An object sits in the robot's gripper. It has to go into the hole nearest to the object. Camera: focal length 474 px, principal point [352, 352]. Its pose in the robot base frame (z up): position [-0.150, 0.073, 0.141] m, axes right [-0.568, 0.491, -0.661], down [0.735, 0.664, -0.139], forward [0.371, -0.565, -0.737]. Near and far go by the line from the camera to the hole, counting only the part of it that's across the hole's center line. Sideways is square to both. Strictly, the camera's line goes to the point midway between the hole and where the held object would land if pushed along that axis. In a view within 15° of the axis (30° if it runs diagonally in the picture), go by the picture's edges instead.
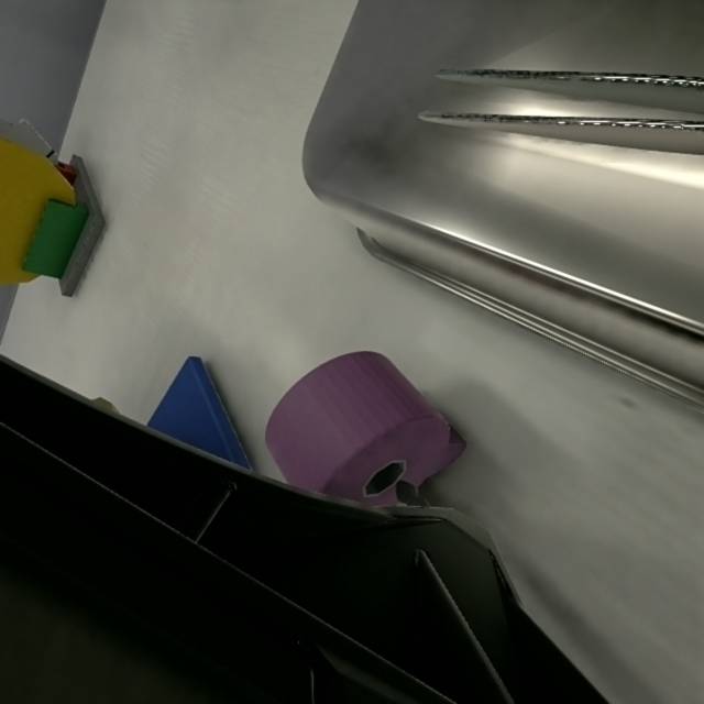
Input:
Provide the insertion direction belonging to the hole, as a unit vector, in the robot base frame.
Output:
[0.07, -1.00, 0.00]
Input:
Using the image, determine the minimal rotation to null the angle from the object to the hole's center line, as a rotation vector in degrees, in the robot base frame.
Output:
[-1, 0, 0]
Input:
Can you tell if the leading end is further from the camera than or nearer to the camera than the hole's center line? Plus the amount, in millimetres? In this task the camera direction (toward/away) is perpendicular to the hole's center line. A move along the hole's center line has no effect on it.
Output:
further, 3.5 mm
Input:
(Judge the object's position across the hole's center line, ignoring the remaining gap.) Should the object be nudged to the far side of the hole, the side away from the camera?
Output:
No
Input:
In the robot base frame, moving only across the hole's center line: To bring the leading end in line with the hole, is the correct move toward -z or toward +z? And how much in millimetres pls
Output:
+z, 4.3 mm
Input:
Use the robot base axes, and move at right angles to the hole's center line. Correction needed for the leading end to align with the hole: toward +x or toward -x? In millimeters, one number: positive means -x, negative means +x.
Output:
-0.2
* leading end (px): [398, 482]
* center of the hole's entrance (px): [385, 478]
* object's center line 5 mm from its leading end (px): [408, 496]
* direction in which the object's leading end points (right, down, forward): [-0.51, -0.61, 0.61]
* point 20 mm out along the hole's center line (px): [430, 539]
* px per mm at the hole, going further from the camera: 1.4
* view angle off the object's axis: 68°
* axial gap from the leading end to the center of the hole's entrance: 1.8 mm
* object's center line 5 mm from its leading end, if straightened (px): [409, 496]
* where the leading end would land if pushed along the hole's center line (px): [394, 477]
